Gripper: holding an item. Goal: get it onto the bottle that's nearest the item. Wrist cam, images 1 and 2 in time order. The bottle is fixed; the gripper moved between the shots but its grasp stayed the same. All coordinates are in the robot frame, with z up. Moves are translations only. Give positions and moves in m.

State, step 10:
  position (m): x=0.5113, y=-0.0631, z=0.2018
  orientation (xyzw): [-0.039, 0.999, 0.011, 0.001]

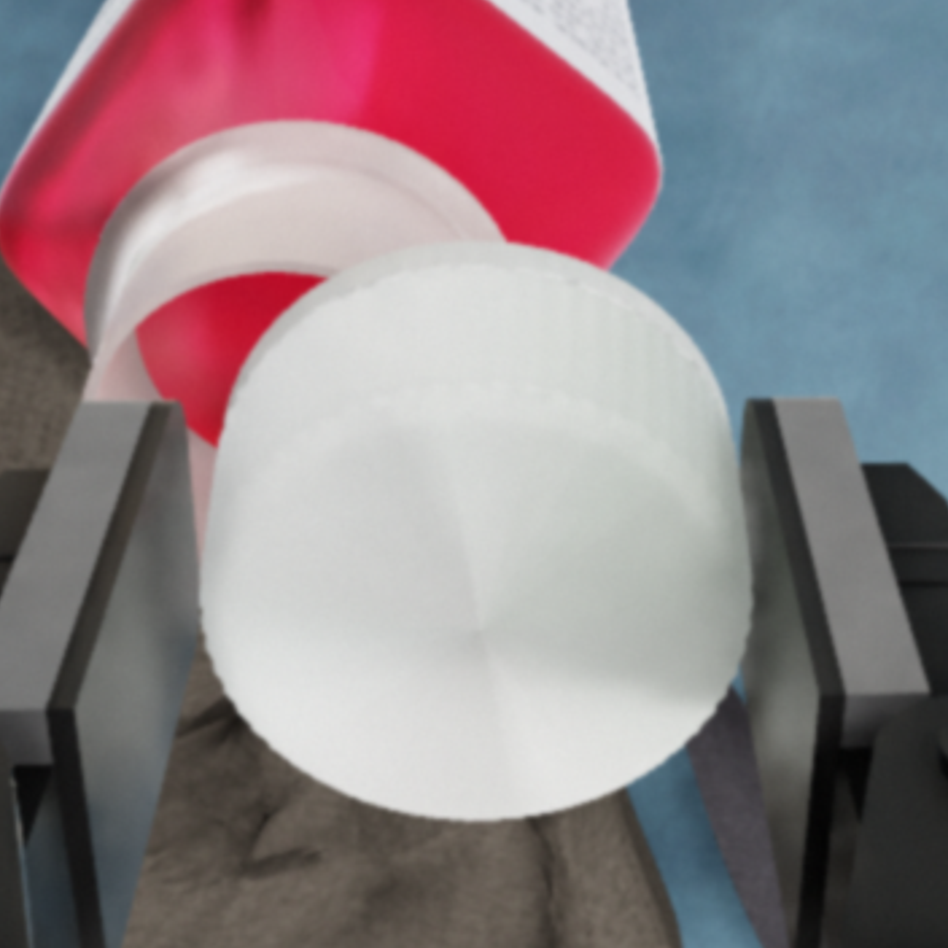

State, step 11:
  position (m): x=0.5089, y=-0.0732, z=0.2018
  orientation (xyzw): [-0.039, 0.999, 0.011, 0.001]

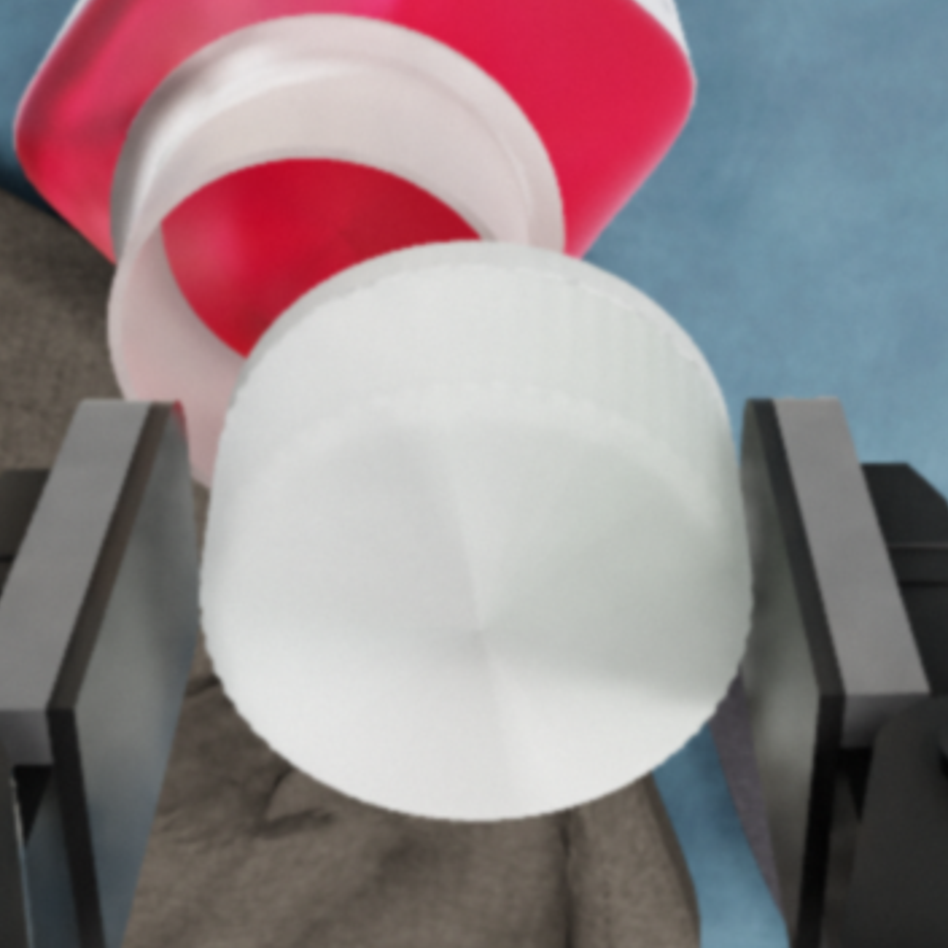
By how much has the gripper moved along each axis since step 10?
x=-0.0024, y=-0.0101, z=0.0000
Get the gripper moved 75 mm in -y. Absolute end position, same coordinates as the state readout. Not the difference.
x=0.5089, y=-0.1482, z=0.2018
